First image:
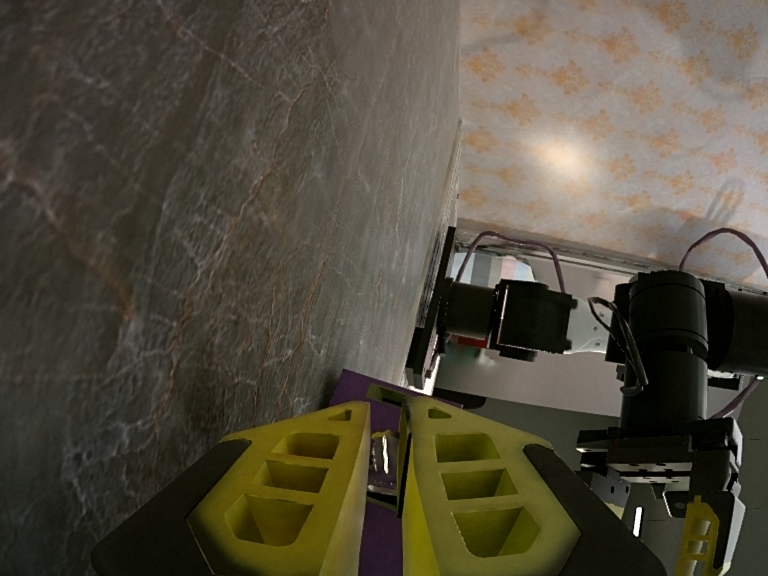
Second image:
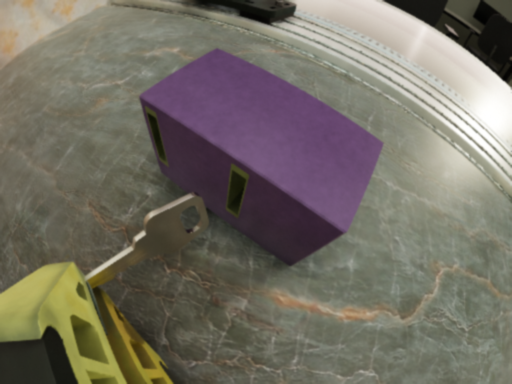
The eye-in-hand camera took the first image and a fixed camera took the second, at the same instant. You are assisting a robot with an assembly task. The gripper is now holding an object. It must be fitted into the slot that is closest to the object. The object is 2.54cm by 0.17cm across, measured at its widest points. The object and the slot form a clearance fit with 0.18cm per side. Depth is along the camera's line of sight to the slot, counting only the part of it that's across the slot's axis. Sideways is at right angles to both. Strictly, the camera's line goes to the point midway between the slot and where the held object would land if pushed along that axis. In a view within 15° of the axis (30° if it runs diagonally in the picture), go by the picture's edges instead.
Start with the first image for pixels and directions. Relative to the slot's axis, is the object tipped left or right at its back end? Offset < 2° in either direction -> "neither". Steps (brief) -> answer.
Leading end at [389, 492]
50 mm back along its center line: [387, 434]
If it were straight, that would be at [367, 492]
The difference has a component of 18.7 px right
At about 4.16 px/mm, that's 18.7 / 4.16 = 4.5 mm
Its back end leans asin(4.5 / 50) = 5° that way, so its leading end points left
Final answer: right
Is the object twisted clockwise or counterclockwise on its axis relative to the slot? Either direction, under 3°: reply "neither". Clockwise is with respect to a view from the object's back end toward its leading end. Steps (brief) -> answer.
Across its leading end, its midline runs from [361, 487] to [417, 496]
Matched to the slot, that would run from [362, 483] to [415, 501]
So it's rolled about 11° counterclockwise
Final answer: counterclockwise
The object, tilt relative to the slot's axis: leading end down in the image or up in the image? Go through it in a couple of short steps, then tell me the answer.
Leading end at [389, 492]
50 mm back along its center line: [387, 434]
If it were straight, that would be at [367, 492]
The difference has a component of 58.5 px up in the image
At about 4.05 px/mm, that's 58.5 / 4.05 = 14.4 mm
Its back end leans asin(14.4 / 50) = 17° that way, so its leading end points down in the image
Final answer: down
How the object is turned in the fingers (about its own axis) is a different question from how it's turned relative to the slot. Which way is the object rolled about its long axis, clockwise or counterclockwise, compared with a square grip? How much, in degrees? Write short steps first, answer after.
Across its leading end, its midline runs from [361, 487] to [417, 496]
Square in the fingers, that would run from [360, 491] to [417, 492]
So it's rolled about 9° clockwise
Final answer: clockwise, 9°
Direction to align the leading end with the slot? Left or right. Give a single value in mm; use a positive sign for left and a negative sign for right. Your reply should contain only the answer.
6.6
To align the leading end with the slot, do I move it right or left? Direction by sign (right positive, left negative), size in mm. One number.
-6.6
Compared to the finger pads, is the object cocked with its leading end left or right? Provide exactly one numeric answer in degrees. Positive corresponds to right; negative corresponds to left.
2
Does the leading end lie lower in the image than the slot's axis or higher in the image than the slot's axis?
higher
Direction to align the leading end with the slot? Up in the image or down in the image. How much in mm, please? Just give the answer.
down, 1.0 mm
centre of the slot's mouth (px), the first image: [375, 495]
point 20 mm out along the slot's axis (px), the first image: [367, 495]
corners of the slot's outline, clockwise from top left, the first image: [343, 476], [413, 500], [408, 513], [338, 488]
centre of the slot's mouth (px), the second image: [235, 195]
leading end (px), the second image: [205, 209]
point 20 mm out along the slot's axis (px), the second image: [199, 238]
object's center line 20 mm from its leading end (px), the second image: [151, 243]
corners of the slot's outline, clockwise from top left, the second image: [232, 169], [246, 179], [237, 214], [227, 207]
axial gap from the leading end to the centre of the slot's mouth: 12.5 mm
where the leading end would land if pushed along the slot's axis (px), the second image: [229, 182]
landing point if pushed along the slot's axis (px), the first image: [392, 492]
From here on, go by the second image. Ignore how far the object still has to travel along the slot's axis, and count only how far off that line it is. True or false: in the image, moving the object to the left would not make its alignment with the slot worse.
False
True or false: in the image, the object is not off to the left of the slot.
False
